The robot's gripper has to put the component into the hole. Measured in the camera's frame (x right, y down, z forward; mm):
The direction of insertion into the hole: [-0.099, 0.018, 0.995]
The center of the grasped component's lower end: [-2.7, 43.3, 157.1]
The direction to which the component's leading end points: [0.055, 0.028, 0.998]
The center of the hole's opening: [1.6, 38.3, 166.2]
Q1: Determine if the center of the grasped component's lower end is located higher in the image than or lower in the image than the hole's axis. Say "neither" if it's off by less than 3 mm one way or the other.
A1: Lower
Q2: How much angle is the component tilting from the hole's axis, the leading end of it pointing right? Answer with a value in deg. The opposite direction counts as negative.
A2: 9
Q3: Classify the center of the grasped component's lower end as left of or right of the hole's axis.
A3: Left
